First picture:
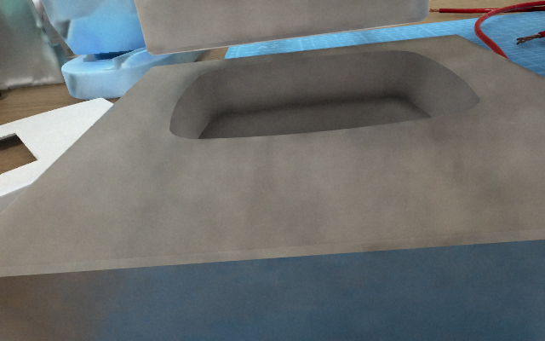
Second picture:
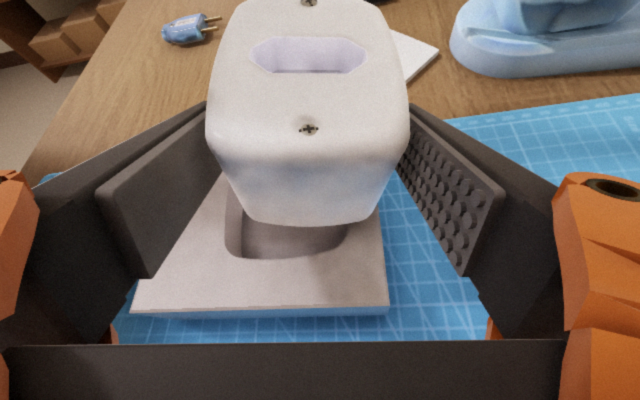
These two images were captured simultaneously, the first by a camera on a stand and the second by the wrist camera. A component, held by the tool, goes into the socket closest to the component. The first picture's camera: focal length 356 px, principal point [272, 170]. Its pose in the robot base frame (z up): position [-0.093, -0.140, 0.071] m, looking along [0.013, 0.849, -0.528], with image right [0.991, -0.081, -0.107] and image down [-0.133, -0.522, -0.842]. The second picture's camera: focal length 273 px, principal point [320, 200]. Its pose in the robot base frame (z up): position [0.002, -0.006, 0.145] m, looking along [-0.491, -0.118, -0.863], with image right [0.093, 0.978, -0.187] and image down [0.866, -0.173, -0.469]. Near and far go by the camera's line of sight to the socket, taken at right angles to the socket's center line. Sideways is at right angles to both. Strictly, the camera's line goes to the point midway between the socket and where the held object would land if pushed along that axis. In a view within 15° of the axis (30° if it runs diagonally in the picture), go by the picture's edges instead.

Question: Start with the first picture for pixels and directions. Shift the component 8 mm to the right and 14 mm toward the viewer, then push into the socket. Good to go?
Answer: No. Swing the component's top 12° toward the viewer, pivoting on its lower end. Then make that move, and guide it straight in.
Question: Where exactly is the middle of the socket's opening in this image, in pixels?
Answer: [312, 85]
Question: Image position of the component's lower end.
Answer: [284, 39]
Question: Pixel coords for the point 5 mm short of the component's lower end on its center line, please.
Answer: [282, 22]
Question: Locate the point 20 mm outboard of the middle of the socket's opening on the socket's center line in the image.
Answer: [308, 13]
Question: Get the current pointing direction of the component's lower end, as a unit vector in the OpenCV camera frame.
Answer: [0.12, 0.94, 0.33]
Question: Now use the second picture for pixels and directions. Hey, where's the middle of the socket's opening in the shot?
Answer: [286, 178]
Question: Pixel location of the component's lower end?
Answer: [309, 150]
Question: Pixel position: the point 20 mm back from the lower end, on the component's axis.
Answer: [309, 118]
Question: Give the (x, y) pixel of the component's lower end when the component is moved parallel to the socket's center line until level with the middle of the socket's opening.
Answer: [314, 163]
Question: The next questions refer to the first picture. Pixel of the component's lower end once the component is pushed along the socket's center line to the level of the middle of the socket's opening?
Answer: [287, 73]
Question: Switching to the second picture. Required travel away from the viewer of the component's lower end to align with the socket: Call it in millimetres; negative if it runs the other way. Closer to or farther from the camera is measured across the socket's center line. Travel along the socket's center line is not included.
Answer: -2
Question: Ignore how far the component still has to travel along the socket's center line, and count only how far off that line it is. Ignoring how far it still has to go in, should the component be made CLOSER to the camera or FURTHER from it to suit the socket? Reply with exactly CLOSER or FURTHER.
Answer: CLOSER
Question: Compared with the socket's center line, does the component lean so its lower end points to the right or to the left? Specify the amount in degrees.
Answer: 12° left
